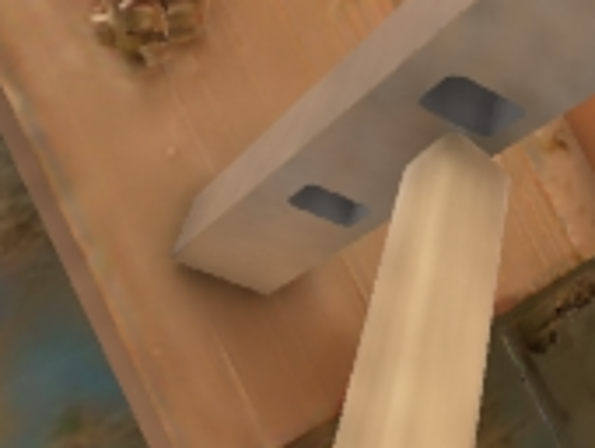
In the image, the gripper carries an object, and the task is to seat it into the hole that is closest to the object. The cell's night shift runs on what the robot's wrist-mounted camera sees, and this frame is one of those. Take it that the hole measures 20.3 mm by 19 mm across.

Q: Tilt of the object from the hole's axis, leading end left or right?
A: left
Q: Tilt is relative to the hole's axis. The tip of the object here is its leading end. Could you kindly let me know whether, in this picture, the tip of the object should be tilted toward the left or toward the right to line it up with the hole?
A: The tip should be tilted toward the right.
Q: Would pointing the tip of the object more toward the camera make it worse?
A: No
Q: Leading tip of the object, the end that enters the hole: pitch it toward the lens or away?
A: Toward the lens
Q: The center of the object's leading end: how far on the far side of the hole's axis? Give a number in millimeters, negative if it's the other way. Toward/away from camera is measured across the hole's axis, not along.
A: 11
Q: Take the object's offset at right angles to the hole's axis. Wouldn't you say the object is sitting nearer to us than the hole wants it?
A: No
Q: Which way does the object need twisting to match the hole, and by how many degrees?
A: Counterclockwise, 8°
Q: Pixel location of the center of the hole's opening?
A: (471, 107)
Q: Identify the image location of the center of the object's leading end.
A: (458, 167)
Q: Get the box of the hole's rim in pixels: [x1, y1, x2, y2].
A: [412, 71, 531, 139]
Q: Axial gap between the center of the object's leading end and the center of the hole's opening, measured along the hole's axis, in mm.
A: 10 mm
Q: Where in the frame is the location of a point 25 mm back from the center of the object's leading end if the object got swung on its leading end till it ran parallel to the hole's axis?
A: (431, 270)
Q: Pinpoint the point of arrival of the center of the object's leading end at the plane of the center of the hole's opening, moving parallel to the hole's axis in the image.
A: (468, 130)
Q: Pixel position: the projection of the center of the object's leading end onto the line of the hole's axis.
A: (461, 145)
